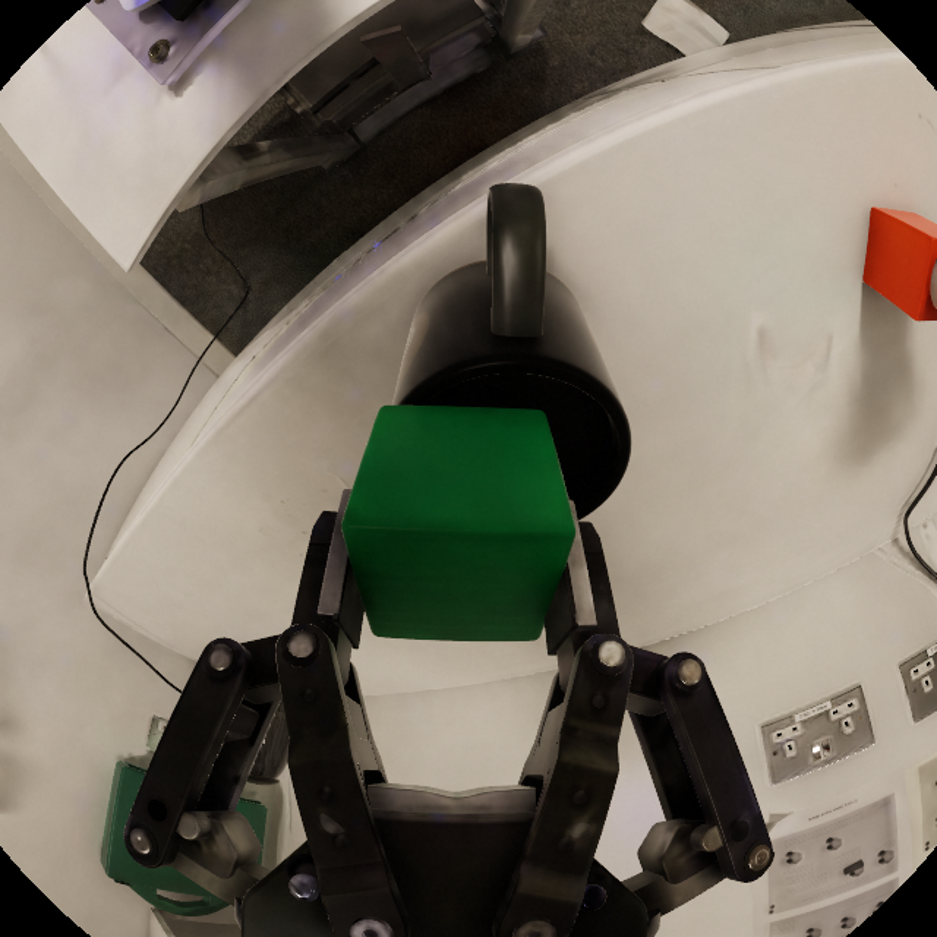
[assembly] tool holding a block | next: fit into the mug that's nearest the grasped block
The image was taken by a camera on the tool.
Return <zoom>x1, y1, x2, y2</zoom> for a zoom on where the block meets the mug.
<zoom>140, 190, 710, 760</zoom>
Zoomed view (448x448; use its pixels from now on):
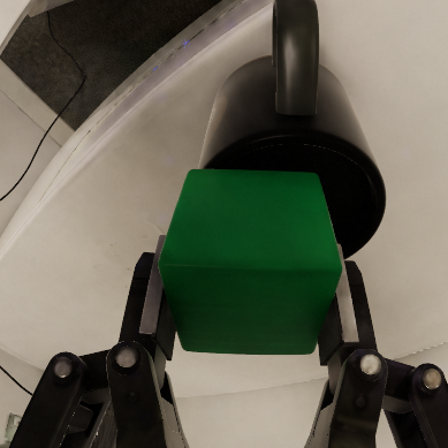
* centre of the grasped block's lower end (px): (251, 219)
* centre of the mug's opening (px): (289, 220)
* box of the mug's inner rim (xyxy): [200, 145, 377, 271]
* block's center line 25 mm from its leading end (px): (250, 263)
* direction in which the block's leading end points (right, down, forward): [0.00, -0.63, 0.78]
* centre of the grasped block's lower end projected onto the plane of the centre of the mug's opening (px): (252, 213)
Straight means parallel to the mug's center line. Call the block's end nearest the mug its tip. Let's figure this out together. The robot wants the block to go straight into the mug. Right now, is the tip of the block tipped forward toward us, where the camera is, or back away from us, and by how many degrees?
Back away from us, 7 degrees.
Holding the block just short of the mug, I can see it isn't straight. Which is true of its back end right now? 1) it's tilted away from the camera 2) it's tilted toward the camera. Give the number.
2
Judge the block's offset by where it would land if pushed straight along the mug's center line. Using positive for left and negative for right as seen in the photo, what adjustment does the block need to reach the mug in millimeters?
-16.2 mm
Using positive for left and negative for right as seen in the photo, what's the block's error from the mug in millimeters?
+16.2 mm
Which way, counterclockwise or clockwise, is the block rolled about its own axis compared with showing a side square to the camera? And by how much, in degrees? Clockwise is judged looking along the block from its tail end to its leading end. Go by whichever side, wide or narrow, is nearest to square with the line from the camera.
0°
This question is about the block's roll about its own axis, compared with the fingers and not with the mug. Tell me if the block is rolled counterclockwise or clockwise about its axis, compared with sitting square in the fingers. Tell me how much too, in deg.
1° counterclockwise
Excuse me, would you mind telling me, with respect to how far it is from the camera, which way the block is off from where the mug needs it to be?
Too near the camera
